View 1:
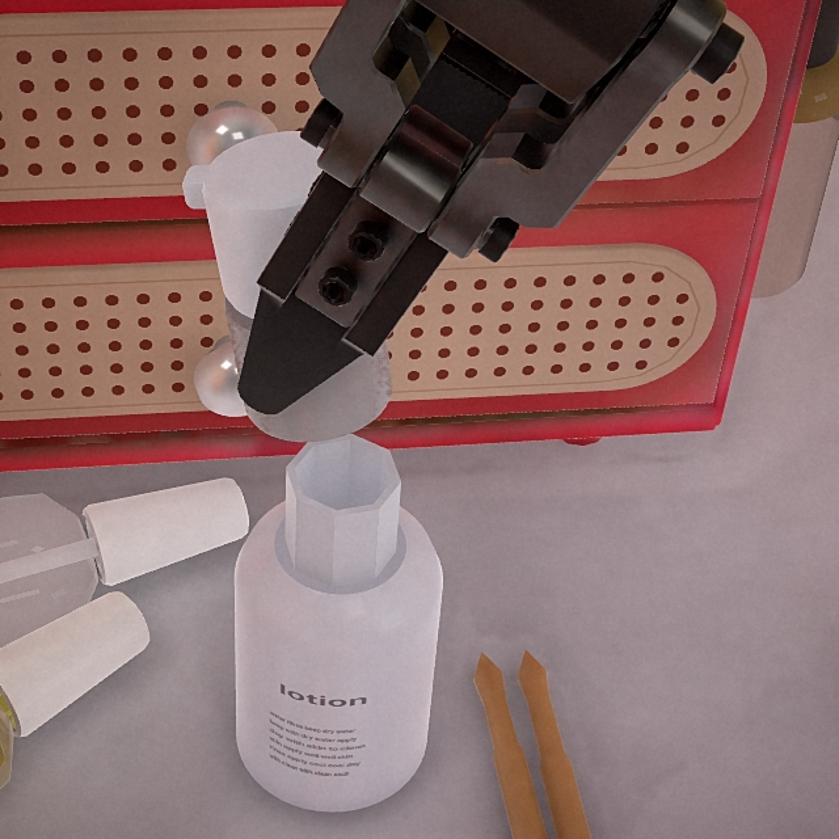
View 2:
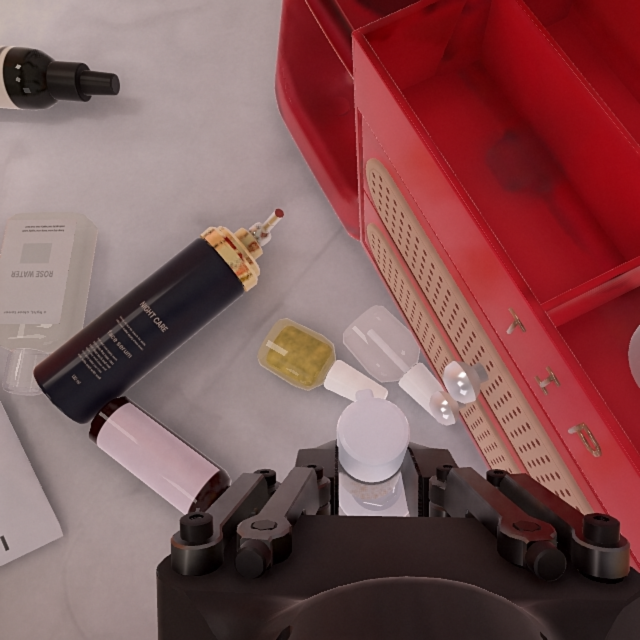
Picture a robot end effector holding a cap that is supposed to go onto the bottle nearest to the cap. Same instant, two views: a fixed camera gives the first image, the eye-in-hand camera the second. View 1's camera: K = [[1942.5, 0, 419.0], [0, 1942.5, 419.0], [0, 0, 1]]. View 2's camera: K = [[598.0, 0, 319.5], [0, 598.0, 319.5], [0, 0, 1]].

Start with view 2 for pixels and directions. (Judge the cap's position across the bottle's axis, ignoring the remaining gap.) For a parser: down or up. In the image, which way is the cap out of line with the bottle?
up
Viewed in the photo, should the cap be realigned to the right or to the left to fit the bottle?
Right
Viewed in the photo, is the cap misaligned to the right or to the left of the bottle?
Left
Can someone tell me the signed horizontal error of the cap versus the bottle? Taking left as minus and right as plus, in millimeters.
-3.3 mm
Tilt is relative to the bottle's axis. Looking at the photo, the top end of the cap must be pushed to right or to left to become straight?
left
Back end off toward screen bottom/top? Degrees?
Toward screen top, 11.1°
